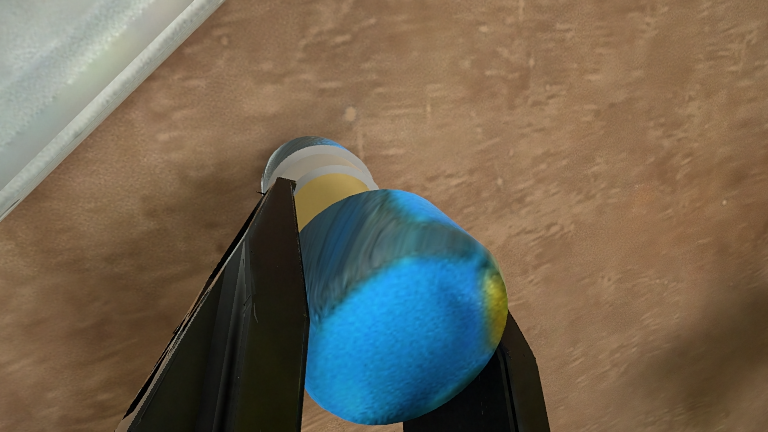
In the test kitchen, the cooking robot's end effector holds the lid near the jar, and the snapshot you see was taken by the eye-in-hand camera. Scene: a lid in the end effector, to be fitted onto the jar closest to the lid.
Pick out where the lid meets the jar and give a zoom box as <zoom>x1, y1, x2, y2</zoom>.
<zoom>160, 90, 460, 390</zoom>
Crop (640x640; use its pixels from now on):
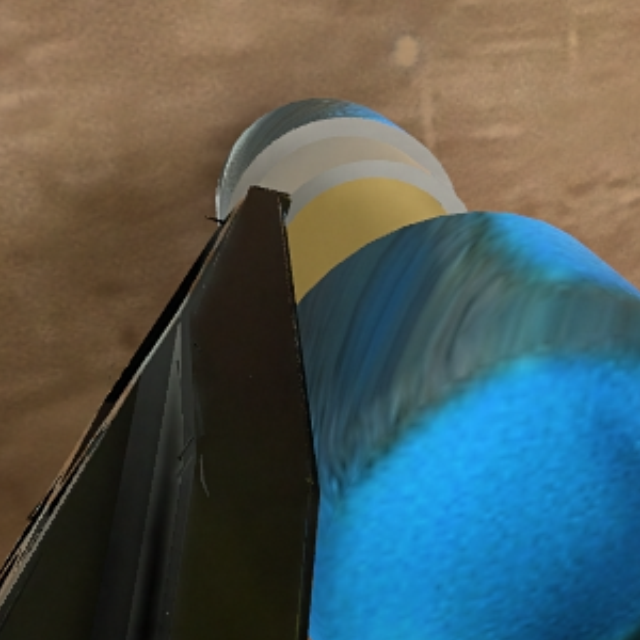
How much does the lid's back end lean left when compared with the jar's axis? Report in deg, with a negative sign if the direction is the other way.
-4
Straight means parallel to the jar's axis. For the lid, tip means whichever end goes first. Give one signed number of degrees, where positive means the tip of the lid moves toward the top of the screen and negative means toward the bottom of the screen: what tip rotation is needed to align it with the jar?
-7
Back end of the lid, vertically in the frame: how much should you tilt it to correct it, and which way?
7°, up
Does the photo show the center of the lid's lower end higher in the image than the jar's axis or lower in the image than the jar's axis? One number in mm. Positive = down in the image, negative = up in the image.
0
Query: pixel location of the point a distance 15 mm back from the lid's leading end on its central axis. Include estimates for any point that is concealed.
(524, 504)
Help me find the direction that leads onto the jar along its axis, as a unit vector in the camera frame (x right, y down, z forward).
[-0.31, -0.29, 0.91]
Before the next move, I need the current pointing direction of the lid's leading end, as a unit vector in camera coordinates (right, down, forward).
[-0.37, -0.40, 0.84]
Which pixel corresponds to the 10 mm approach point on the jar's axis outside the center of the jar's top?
(391, 301)
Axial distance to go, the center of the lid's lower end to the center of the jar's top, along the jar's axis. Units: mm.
34 mm
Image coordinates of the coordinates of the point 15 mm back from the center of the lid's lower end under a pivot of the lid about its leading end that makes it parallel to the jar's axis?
(511, 485)
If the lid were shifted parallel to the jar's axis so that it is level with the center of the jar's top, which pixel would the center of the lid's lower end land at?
(368, 272)
